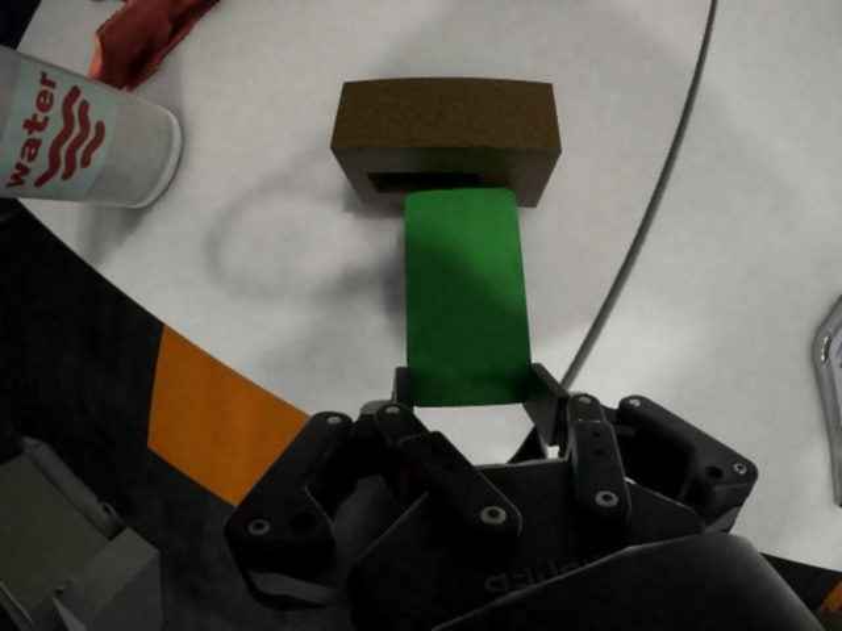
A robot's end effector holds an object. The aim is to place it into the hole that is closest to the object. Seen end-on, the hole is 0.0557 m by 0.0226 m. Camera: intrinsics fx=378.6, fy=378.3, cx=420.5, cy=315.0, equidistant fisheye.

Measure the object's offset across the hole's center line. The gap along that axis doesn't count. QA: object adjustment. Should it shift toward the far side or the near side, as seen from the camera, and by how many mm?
Near side, 5.8 mm

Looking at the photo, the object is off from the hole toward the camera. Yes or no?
No

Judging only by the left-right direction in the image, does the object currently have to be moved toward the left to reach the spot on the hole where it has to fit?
Yes

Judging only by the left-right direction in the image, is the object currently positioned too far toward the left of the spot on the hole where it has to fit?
No

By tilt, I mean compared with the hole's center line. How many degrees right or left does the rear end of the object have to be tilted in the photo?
4.8° left.

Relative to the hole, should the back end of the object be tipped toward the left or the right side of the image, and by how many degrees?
Toward the left side, 4.8 degrees

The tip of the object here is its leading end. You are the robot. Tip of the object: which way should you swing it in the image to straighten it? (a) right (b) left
a

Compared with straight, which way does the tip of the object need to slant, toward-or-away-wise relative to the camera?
Toward the camera

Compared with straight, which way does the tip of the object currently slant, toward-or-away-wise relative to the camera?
Away from the camera

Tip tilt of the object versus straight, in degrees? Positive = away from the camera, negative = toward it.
+2.0°
